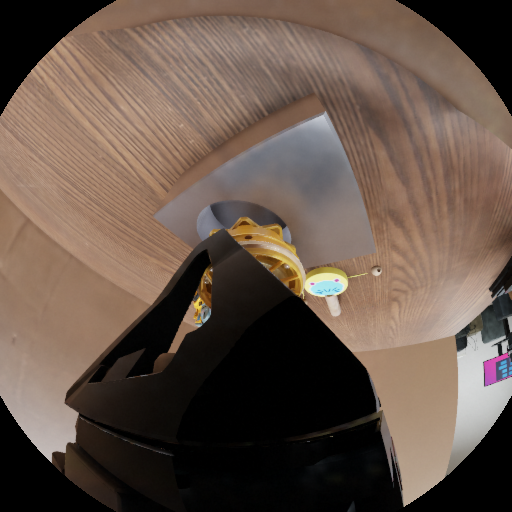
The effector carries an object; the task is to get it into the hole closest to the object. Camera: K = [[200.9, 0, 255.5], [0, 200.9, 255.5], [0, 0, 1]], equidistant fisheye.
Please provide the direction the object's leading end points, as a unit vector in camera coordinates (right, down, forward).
[-0.06, -0.65, 0.75]
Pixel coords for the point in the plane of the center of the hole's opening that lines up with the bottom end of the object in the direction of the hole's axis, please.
x=251, y=244
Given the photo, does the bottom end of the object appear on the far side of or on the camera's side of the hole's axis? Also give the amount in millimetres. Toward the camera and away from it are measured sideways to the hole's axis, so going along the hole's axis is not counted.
Far side, 4.4 mm
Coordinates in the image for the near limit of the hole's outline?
x=249, y=201
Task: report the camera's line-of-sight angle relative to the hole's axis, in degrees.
52 deg
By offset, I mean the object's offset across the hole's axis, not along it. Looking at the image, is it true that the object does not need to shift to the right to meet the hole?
Yes
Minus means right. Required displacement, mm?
5.9 mm
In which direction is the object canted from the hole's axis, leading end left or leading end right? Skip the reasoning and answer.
Left
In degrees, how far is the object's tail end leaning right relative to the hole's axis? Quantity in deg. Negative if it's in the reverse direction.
+9
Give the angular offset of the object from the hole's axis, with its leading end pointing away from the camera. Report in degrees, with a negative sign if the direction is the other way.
+17
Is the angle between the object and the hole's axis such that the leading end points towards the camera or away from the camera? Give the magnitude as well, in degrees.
Away, 17 deg
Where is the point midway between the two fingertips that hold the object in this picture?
x=247, y=275
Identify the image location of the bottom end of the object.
x=248, y=257
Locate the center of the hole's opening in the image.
x=242, y=237
